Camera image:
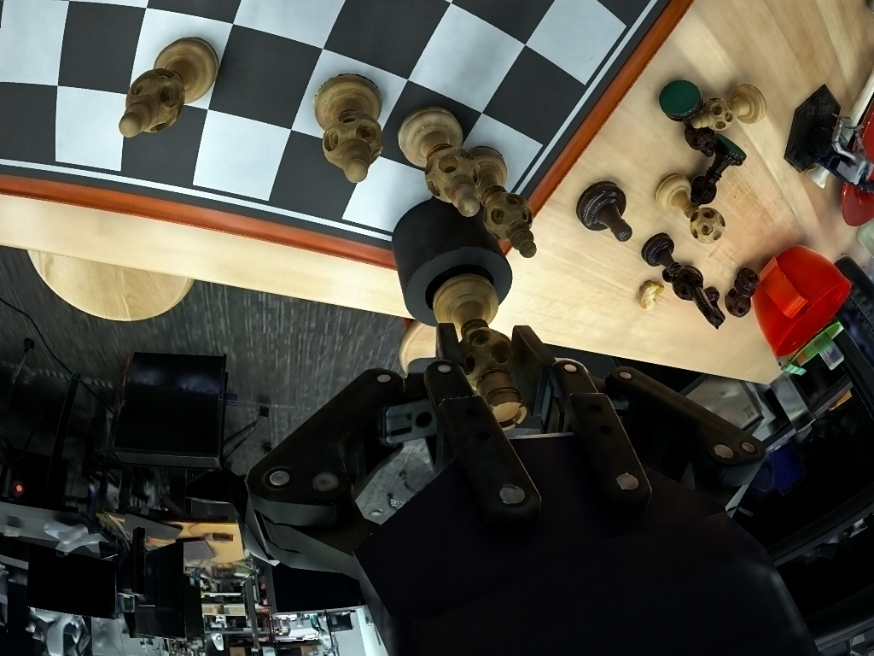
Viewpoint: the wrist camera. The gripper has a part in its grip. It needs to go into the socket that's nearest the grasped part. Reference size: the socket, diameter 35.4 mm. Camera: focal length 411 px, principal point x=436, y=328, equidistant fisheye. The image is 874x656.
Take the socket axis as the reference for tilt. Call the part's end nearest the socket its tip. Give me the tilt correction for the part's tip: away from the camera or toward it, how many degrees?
Toward the camera, 14°
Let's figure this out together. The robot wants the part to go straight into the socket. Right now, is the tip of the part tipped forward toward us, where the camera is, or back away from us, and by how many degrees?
Back away from us, 14 degrees.
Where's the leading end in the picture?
x=464, y=300
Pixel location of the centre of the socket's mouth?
x=460, y=291
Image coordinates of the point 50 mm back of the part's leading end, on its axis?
x=489, y=369
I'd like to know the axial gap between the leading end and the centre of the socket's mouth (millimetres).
6.1 mm
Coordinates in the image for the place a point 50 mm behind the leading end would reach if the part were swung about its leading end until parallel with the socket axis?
x=495, y=386
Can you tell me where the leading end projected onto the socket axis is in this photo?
x=463, y=300
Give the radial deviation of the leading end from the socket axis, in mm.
0.5 mm
